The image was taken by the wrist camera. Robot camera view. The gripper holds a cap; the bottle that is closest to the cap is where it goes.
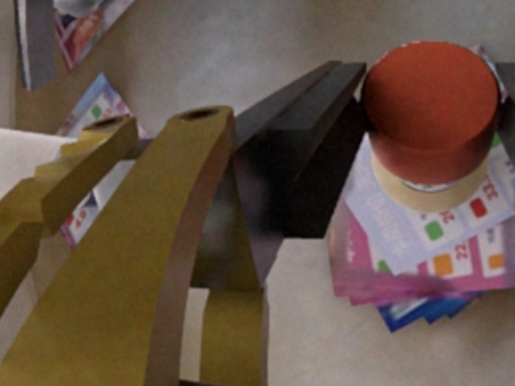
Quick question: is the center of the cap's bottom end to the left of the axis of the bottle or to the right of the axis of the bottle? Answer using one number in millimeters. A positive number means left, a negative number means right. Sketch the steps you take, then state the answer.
Leading end at [431, 127], bottle at [430, 145]
Gap along the axis ≈ 32.4 mm
Pushed straight on, it lands at [430, 138]
Its miss has a component of 0.5 px right
Scale that way ≈ 2.56 px/mm
Offset = 0.5 / 2.56 = 0.2 mm
=> -0.2
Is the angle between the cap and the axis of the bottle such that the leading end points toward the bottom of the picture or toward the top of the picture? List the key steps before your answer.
Leading end at [431, 127]
20 mm back along its center line: [430, 90]
If it were straight, that would be at [431, 117]
The difference has a component of 27.4 px toward the top of the picture
At about 3.58 px/mm, that's 27.4 / 3.58 = 7.7 mm
Its top leans asin(7.7 / 20) = 23° that way, so its leading end points toward the bottom of the picture
=> down
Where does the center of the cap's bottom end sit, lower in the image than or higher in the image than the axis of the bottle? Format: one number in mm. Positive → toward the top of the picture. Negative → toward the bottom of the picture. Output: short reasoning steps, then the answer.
Leading end at [431, 127], bottle at [430, 145]
Gap along the axis ≈ 32.4 mm
Pushed straight on, it lands at [430, 138]
Its miss has a component of 6.3 px toward the top of the picture
Scale that way ≈ 2.55 px/mm
Offset = 6.3 / 2.55 = 2.5 mm
=> 2.5
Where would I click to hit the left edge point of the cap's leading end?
[368, 128]
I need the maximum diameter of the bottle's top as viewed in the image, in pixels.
92
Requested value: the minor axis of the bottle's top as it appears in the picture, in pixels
90
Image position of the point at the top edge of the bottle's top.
[430, 99]
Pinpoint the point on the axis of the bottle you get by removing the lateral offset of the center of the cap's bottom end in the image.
[430, 135]
